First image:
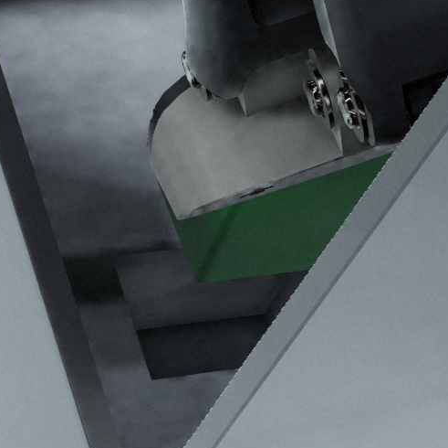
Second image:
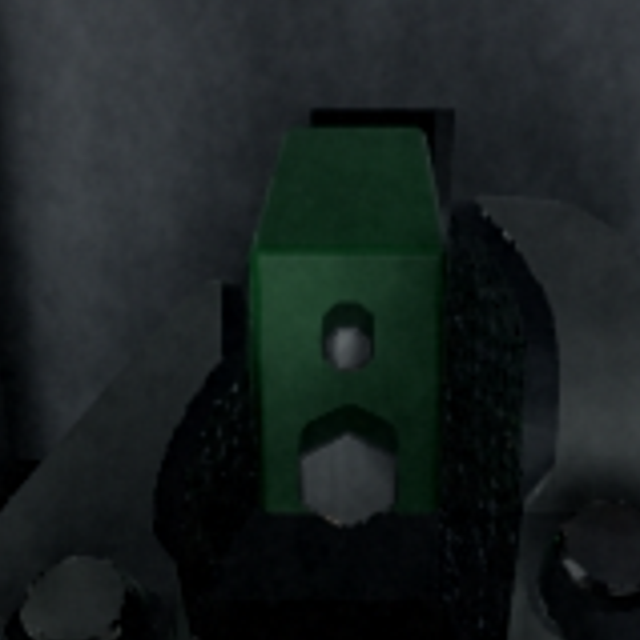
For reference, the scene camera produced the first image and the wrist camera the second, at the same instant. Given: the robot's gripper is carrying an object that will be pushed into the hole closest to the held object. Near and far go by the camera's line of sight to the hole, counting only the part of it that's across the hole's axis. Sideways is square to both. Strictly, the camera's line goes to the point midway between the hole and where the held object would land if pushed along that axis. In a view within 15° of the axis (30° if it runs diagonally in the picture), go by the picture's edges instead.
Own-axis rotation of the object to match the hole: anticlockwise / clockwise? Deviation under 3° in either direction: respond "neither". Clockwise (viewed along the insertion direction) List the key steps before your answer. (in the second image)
Across its leading end, its midline runs from [286, 231] to [423, 231]
Matched to the hole, that would run from [286, 230] to [423, 232]
So it's rolled about 1° anticlockwise
Answer: neither
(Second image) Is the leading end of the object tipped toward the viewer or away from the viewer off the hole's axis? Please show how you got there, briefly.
If it were straight, the object would be seen about 20° from end-on
It's seen about 18° from end-on
Its back end leans 20 - 18 = 2° toward the viewer, so its leading end points away from the viewer
Answer: away
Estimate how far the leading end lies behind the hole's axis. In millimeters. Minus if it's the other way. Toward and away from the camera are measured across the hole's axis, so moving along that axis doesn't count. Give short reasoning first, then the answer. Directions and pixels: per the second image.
The second image: leading end at [354, 231], hole at [380, 213]
The first image: leading end at [267, 222], hole at [231, 305]
Let g be the gap along the axis, d the offset away from the second image's camera, and s the offset to the right in the second image
s ≈ -4.1 mm
In the second image it looks 1.8 mm out along the axis: 0.33 g + 0.94 d + 0.03 s = 1.8
In the first image it looks 13.0 mm out along the axis: 0.58 g - 0.63 d - 0.52 s = 13.0
Solving: g = 15.2 mm, d = -3.3 mm
Answer: -3.3
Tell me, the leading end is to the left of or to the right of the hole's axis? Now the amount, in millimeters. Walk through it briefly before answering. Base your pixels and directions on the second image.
Leading end at [354, 231], hole at [380, 213]
Gap along the axis ≈ 15.3 mm
Pushed straight in, it lands at [350, 197]
Its miss has a component of 27.0 px to the left
Scale that way ≈ 6.64 px/mm
Offset = 27.0 / 6.64 = 4.1 mm
Answer: 4.1 mm left
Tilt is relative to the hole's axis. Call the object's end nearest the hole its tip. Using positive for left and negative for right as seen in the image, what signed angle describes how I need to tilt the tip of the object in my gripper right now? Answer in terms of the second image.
3°
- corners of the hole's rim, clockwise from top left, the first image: [110, 255], [309, 232], [352, 353], [150, 380]
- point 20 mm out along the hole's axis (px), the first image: [270, 234]
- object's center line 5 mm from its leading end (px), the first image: [277, 202]
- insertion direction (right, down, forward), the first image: [-0.32, 0.50, 0.80]
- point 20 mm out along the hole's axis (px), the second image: [389, 260]
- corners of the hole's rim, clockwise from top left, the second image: [309, 108], [455, 108], [445, 309], [310, 310]
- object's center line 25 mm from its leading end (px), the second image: [352, 297]
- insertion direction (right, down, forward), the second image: [-0.03, -0.42, 0.91]
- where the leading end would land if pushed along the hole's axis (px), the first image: [238, 276]
